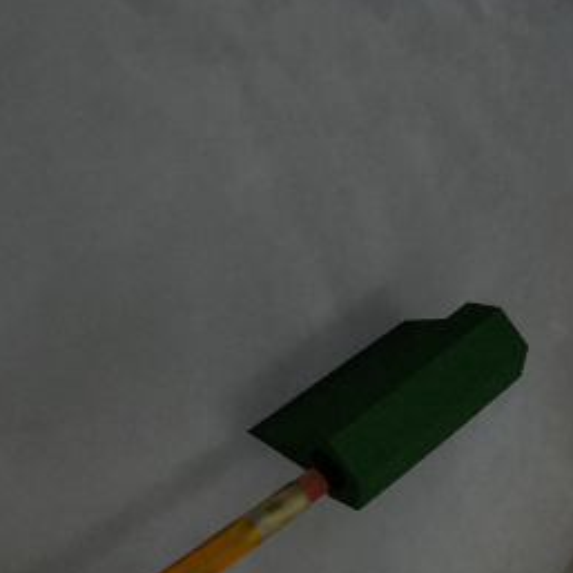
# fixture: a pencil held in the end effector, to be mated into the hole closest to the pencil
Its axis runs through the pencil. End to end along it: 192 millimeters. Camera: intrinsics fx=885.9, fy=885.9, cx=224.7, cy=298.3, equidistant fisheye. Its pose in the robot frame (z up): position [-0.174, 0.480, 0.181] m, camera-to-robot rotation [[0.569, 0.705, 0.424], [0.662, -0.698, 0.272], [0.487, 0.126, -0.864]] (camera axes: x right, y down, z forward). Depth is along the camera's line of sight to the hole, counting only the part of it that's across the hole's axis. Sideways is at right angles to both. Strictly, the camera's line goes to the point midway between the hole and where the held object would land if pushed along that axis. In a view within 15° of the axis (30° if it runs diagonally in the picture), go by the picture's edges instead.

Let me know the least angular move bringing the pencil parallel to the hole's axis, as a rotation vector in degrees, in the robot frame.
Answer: [1, 0, 1]

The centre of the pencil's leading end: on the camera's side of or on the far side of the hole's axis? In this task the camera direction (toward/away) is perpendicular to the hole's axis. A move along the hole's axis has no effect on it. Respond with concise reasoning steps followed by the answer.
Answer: Leading end at [320, 478], hole at [328, 469]
Gap along the axis ≈ 0.2 mm
Pushed straight in, it lands at [321, 477]
Its miss has a component of 10.3 px away from the camera
Scale that way ≈ 1.68 px/mm
Offset = 10.3 / 1.68 = 6.1 mm
Final answer: far side

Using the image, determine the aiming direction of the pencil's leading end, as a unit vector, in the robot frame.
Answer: [0.27, 0.96, -0.01]

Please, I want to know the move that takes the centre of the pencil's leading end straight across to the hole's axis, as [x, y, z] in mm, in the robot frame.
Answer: [-3.8, 1.0, 4.7]

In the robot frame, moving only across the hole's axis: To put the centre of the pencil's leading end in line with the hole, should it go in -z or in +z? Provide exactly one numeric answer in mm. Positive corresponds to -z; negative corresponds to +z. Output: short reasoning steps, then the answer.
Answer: Move down in the image ≈ -0.5 mm, along [0.79, -0.21, 0.58]
Move away from the camera ≈ -6.1 mm, along [0.56, -0.15, -0.82]
z: -0.5 × 0.58 + -6.1 × -0.82 = 4.7 mm
Final answer: -4.7
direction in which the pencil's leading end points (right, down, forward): [0.79, -0.48, 0.39]
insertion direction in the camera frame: [0.79, -0.49, 0.37]
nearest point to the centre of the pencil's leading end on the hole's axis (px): [327, 470]
